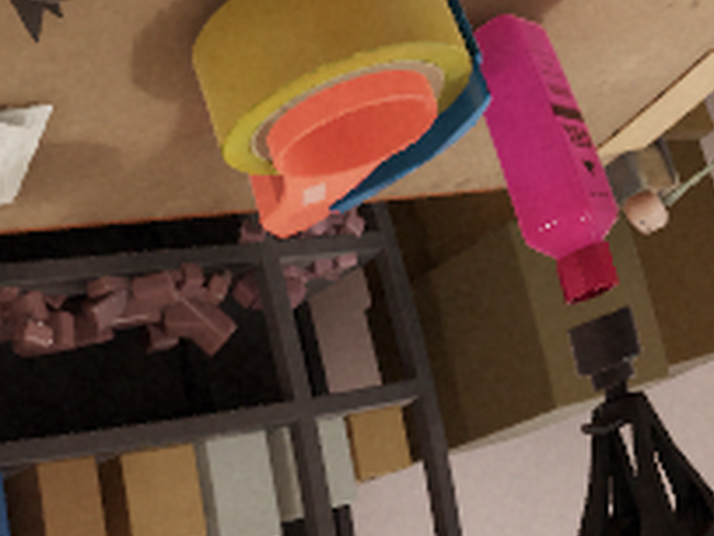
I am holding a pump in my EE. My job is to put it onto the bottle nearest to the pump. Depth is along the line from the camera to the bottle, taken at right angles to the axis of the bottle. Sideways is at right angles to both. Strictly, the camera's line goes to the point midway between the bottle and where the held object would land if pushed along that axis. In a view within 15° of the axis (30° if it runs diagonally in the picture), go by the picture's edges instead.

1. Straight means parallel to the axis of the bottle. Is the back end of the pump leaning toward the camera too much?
No

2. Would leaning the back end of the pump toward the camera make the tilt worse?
No

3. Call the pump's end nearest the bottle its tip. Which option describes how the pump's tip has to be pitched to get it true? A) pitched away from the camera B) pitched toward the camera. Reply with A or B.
A
